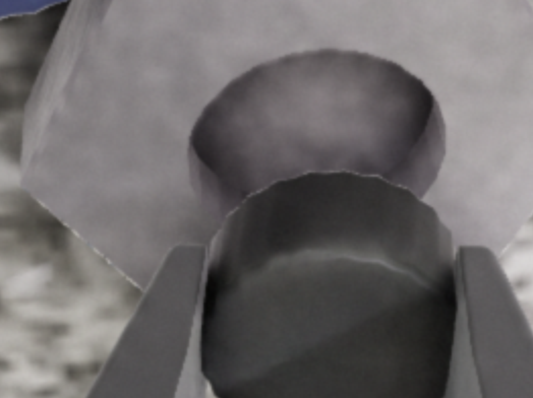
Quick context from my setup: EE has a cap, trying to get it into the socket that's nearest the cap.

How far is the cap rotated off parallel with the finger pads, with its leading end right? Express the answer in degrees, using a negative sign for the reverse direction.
0

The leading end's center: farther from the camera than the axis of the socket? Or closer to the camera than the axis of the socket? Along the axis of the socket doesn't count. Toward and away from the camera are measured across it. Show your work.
Leading end at (333, 268), socket at (317, 155)
Gap along the axis ≈ 11.9 mm
Pushed straight in, it lands at (320, 189)
Its miss has a component of 34.1 px farther from the camera
Scale that way ≈ 7.24 px/mm
Offset = 34.1 / 7.24 = 4.7 mm
Answer: farther

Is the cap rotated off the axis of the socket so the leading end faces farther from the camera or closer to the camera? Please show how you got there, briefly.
If it were straight, the cap would be seen about 45° from end-on
It's seen about 39° from end-on
Its rear end leans 45 - 39 = 6° closer to the camera, so its leading end points farther from the camera
Answer: farther

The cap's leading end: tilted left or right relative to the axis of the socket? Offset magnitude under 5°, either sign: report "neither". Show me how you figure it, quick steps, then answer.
Leading end at (333, 268)
10 mm back along its center line: (331, 335)
If it were straight, that would be at (345, 342)
The difference has a component of 12.7 px left
At about 10.64 px/mm, that's 12.7 / 10.64 = 1.2 mm
Its rear end leans asin(1.2 / 10) = 7° that way, so its leading end points right
Answer: right
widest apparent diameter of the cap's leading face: 252 px
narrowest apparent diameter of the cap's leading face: 194 px
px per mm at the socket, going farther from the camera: 7.4
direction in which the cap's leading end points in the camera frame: [0.00, -0.62, 0.78]
